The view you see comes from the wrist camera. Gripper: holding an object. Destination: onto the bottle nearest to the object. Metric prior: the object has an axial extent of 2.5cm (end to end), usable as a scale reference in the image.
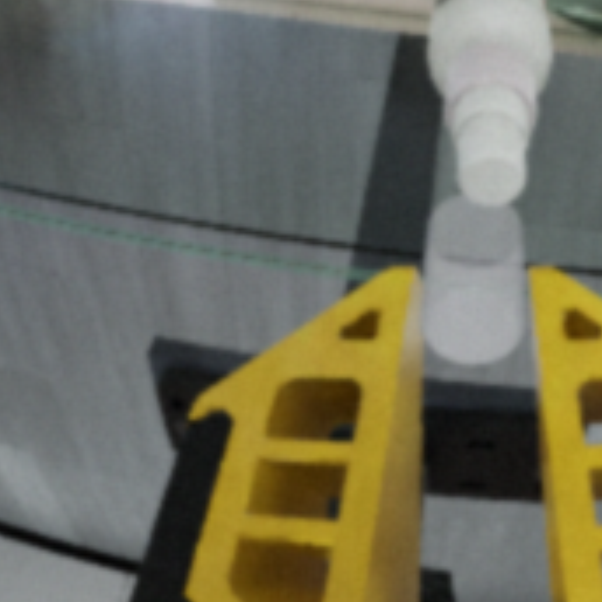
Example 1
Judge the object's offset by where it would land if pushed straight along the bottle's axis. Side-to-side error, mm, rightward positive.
-2.7 mm
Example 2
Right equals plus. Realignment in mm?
2.7 mm
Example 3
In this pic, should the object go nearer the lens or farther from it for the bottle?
Nearer
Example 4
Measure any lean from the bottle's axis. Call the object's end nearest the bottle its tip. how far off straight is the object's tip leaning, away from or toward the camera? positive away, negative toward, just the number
+6°
